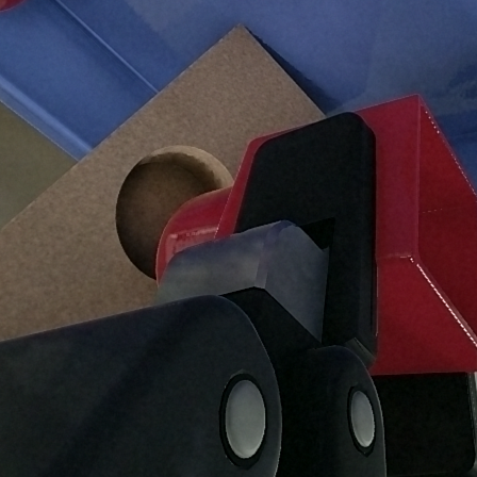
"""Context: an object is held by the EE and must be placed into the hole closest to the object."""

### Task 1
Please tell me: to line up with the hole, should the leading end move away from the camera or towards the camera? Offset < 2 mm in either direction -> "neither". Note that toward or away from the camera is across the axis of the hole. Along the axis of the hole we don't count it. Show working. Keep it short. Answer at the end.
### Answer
Leading end at (193, 264), hole at (183, 210)
Gap along the axis ≈ 12.0 mm
Pushed straight in, it lands at (170, 271)
Its miss has a component of 29.2 px towards the camera
Scale that way ≈ 4.24 px/mm
Offset = 29.2 / 4.24 = 6.9 mm
=> Away

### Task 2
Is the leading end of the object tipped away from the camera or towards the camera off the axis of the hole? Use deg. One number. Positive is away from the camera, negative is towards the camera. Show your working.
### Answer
Leading end at (193, 264)
50 mm back along its center line: (416, 228)
If it were straight, that would be at (338, 216)
The difference has a component of 85.1 px away from the camera
At about 4.69 px/mm, that's 85.1 / 4.69 = 18.1 mm
Its tail end leans asin(18.1 / 50) = 21° that way, so its leading end points towards the camera
=> -21

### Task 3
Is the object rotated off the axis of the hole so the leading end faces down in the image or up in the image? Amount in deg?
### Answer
9 degrees up
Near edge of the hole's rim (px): (117, 235)
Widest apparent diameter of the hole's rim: 139 px
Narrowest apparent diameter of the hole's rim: 125 px
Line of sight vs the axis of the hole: 25 degrees
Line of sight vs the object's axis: 47 degrees
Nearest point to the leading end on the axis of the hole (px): (204, 199)
